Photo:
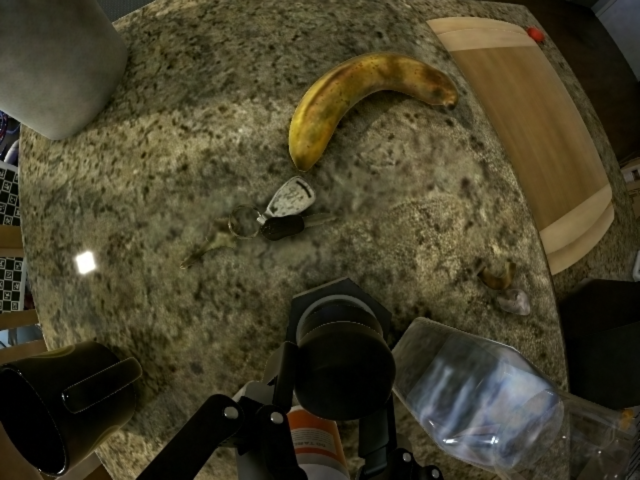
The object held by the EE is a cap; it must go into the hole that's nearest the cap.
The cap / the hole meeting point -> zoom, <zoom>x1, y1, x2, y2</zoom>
<zoom>230, 250, 400, 420</zoom>
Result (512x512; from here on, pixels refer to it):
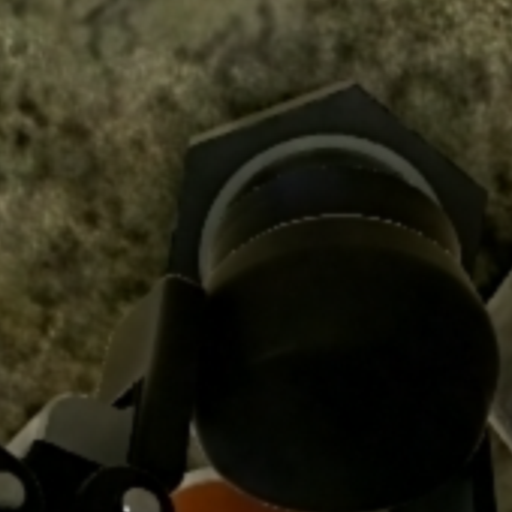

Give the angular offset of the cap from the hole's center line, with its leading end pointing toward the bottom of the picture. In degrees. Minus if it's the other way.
-26

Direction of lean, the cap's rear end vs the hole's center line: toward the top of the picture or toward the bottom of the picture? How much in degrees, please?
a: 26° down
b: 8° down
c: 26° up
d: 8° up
a

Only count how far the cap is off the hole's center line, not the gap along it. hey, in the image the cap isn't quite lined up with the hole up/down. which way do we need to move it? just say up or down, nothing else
down

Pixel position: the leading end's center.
(334, 270)

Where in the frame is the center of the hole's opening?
(326, 259)

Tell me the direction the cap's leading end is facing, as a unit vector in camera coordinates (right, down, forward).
[0.03, -0.34, 0.94]

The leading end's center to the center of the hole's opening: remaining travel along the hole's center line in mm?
Unclear from nearly end-on: roughly 11 to 31 mm. A side view would help.

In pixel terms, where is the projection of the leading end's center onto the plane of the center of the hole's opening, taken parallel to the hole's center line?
(318, 243)
